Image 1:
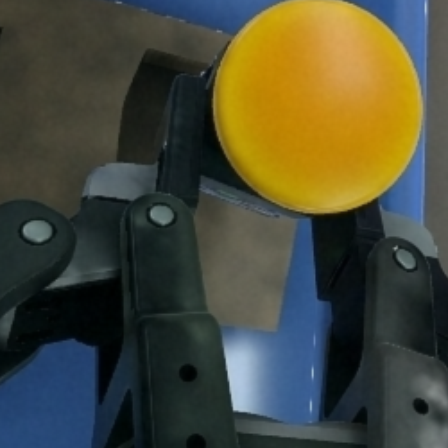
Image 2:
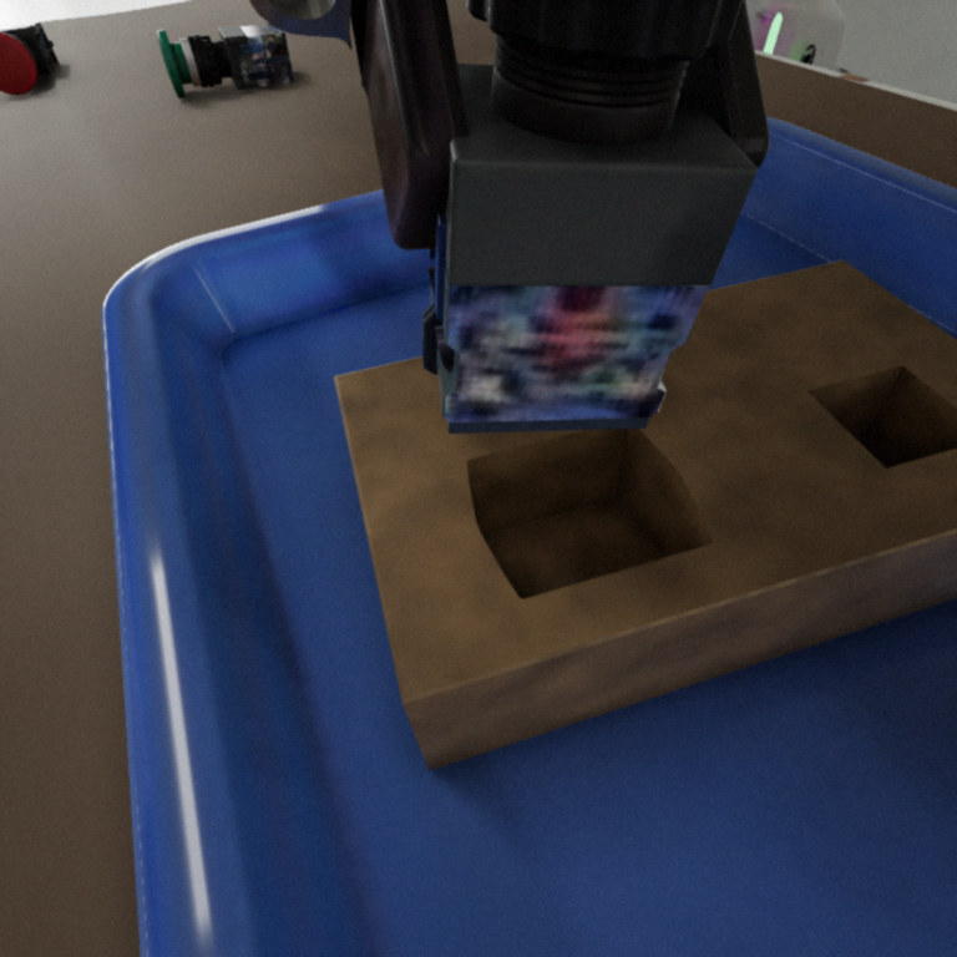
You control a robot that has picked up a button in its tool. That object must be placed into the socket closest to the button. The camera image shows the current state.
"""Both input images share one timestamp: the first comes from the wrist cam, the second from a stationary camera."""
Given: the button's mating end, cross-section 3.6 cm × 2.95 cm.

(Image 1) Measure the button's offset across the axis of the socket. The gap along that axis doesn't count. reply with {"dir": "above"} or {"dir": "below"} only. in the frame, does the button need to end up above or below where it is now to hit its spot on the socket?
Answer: {"dir": "above"}
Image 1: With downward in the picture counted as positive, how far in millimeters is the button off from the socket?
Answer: +9.3 mm
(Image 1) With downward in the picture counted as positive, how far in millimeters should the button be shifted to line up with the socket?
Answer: -9.3 mm
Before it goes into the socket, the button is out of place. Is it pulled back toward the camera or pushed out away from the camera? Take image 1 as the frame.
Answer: Pushed out
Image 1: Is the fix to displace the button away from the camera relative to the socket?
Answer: No
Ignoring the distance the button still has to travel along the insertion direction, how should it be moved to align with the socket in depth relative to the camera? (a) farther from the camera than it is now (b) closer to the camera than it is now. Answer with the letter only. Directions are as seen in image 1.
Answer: b
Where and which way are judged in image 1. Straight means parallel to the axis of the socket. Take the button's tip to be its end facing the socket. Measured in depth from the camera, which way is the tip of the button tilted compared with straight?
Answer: Away from the camera
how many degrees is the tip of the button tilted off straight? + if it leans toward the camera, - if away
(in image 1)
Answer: -6°
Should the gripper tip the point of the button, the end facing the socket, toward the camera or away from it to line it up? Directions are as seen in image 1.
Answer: Toward the camera
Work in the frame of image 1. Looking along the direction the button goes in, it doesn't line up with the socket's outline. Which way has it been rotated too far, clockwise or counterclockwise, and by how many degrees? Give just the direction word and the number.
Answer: clockwise 10
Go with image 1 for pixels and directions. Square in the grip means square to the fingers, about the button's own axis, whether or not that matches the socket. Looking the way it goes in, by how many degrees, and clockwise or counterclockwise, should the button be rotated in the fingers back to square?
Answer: It should be rotated 10° counterclockwise back to square.
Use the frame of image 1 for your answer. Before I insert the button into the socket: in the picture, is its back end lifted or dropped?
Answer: Lifted
